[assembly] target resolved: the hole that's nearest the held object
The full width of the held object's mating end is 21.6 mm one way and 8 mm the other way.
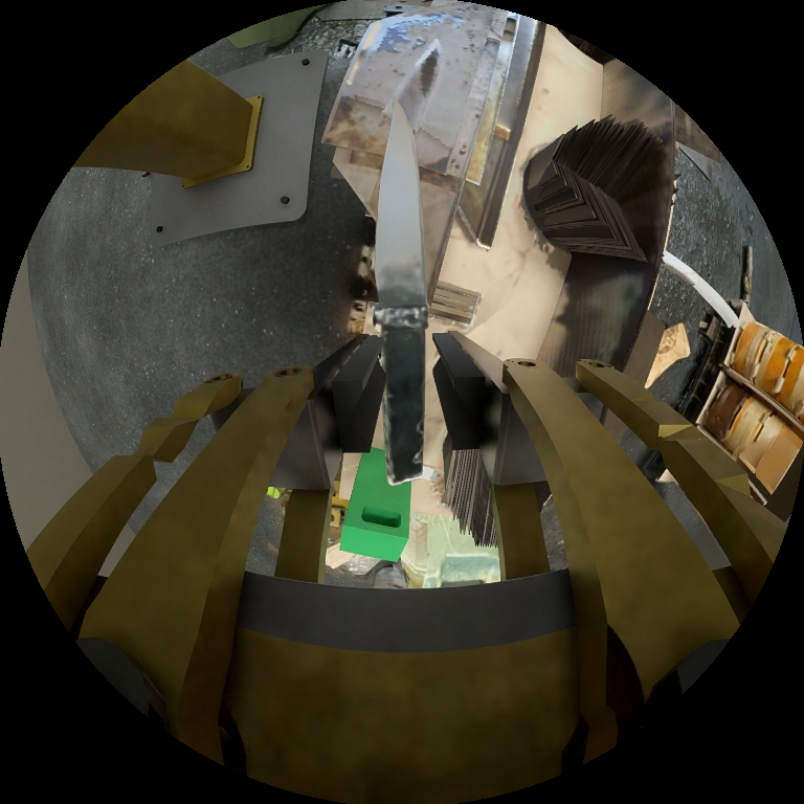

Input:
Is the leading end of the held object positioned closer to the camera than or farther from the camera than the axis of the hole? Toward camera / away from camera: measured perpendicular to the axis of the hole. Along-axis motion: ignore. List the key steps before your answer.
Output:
Leading end at (405, 479), hole at (381, 516)
Gap along the axis ≈ 36.4 mm
Pushed straight in, it lands at (392, 514)
Its miss has a component of 5.5 px farther from the camera
Scale that way ≈ 1.12 px/mm
Offset = 5.5 / 1.12 = 4.9 mm
Answer: farther

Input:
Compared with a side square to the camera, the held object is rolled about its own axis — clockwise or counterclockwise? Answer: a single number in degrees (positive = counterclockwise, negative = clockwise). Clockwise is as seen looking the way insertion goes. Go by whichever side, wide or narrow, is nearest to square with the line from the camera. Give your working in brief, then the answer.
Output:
Across its leading end, its midline runs from (388, 483) to (421, 475)
Square to the camera, that would run from (387, 480) to (422, 479)
So it's rolled about 18° counterclockwise
Answer: 18

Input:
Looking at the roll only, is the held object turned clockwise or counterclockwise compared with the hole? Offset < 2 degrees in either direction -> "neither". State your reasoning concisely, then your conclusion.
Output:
Across its leading end, its midline runs from (388, 483) to (421, 475)
Matched to the hole, that would run from (388, 479) to (422, 480)
So it's rolled about 21° counterclockwise
Answer: counterclockwise

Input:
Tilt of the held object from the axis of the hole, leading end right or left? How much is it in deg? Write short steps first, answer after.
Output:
Leading end at (405, 479)
50 mm back along its center line: (403, 408)
If it were straight, that would be at (429, 412)
The difference has a component of 26.0 px left
At about 1.97 px/mm, that's 26.0 / 1.97 = 13.2 mm
Its tail end leans asin(13.2 / 50) = 15° that way, so its leading end points right
Answer: right, 15 degrees

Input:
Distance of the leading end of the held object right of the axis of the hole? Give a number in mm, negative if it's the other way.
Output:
6.3

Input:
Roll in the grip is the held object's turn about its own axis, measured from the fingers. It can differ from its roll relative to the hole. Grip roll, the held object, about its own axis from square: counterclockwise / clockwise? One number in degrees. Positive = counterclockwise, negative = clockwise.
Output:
19

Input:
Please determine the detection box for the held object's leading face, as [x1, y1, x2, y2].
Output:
[388, 473, 422, 486]

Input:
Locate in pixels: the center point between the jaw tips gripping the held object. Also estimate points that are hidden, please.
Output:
(409, 355)

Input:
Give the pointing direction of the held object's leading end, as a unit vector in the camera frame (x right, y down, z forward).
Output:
[0.02, 0.88, 0.47]

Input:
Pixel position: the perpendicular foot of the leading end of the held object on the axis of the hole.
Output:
(393, 481)

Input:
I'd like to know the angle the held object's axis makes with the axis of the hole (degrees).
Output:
15 degrees
